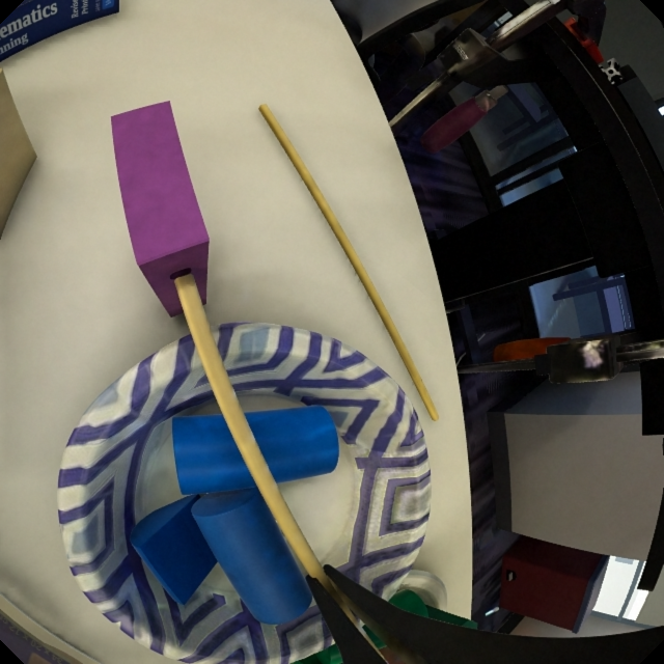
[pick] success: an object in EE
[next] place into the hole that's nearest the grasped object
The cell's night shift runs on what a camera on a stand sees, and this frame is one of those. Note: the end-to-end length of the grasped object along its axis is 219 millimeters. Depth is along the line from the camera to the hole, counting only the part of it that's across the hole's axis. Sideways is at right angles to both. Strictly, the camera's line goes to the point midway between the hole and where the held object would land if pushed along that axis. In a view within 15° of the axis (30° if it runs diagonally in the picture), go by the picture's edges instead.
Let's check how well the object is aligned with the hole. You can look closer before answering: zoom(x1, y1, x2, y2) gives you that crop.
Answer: zoom(140, 230, 280, 370)
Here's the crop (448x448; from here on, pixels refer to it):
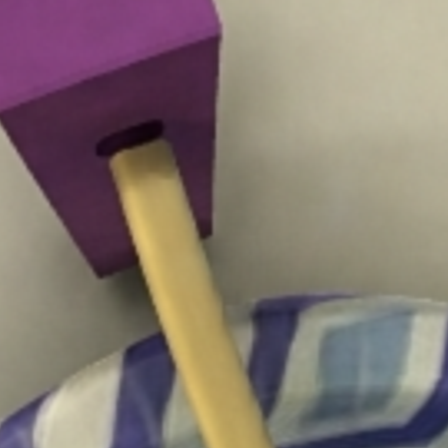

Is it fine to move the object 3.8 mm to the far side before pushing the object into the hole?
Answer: No. Swing the object's rear end 3.5° to the near side, pivoting on its leading end. Then make that move, and guide it straight in.

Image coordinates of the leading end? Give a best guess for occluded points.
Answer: [139, 151]

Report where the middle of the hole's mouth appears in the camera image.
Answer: [130, 139]

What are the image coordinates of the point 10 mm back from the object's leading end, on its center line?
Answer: [176, 270]

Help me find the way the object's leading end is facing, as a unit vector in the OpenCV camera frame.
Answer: [-0.33, -0.94, -0.09]

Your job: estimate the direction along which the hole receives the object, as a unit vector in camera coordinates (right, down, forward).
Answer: [-0.38, -0.92, -0.05]

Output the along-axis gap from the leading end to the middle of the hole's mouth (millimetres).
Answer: 2.4 mm

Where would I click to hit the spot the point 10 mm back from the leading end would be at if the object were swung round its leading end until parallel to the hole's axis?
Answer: [179, 268]

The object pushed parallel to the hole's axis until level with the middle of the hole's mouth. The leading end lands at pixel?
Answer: [130, 124]

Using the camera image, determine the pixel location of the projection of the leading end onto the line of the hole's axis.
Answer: [138, 165]
